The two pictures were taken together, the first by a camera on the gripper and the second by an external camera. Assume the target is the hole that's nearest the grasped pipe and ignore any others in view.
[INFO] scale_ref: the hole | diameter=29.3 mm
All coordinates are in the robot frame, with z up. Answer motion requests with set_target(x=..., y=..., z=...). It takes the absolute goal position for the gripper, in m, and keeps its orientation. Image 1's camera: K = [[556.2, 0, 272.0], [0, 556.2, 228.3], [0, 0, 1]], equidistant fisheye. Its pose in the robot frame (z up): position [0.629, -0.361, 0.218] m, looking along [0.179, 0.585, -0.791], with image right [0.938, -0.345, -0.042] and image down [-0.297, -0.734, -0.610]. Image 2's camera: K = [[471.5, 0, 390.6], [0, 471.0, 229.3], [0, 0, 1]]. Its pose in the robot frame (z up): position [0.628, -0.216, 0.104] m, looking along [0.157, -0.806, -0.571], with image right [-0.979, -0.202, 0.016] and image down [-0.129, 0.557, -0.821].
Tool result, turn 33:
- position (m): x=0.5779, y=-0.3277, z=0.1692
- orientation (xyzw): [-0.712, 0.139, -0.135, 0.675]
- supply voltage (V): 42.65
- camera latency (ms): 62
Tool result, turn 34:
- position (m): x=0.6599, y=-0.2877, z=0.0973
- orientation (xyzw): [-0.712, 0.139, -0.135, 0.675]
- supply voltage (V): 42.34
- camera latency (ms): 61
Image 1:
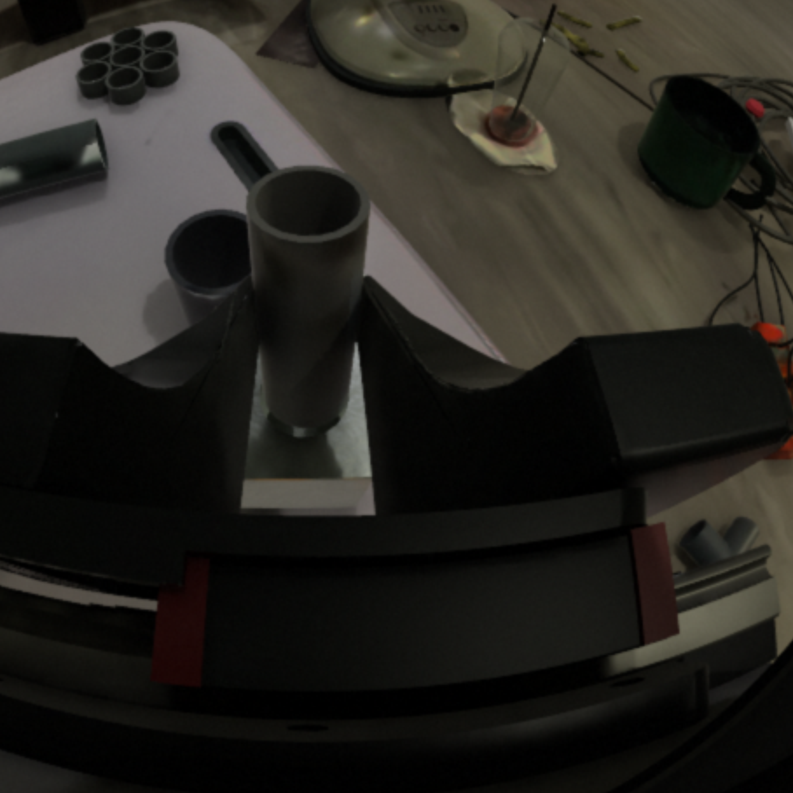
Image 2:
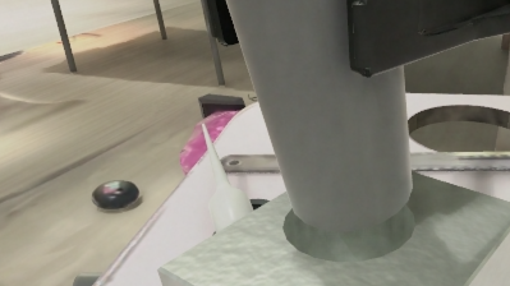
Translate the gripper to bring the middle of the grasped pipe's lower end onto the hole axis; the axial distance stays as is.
set_target(x=0.6600, y=-0.2860, z=0.0973)
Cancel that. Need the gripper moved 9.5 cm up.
set_target(x=0.6599, y=-0.2877, z=0.1923)
